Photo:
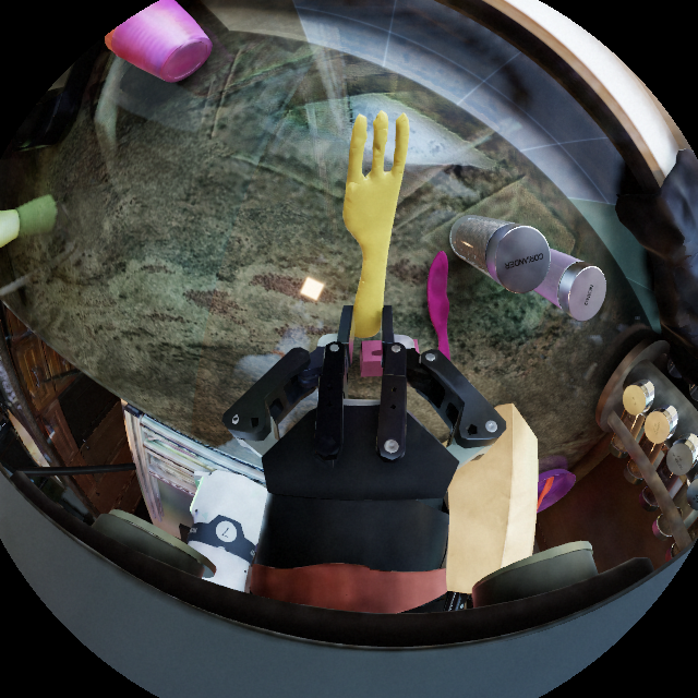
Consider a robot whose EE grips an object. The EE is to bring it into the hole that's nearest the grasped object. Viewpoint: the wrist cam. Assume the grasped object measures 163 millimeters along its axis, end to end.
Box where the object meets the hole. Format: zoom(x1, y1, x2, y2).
zoom(300, 280, 420, 400)
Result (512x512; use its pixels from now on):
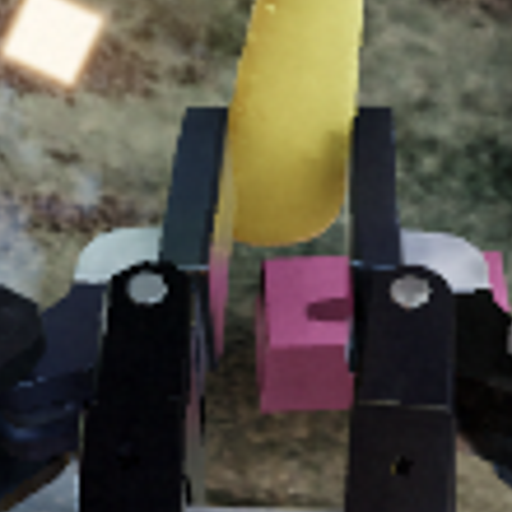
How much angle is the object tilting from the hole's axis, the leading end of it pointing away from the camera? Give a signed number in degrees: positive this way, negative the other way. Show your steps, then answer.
If it were straight, the object would be seen about 30° from end-on
It's seen about 28° from end-on
Its rear end leans 30 - 28 = 2° closer to the camera, so its leading end points farther from the camera
=> 2
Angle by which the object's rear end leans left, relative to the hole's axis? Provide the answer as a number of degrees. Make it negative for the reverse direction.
0
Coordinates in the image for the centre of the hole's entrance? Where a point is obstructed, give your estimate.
(364, 309)
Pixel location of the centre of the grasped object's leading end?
(274, 241)
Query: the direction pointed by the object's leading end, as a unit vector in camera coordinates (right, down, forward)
[0.01, 0.42, 0.91]
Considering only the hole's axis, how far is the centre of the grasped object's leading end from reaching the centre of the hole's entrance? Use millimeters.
20.1 mm
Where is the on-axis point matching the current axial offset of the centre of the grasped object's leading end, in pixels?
(377, 261)
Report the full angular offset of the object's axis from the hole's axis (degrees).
2 degrees
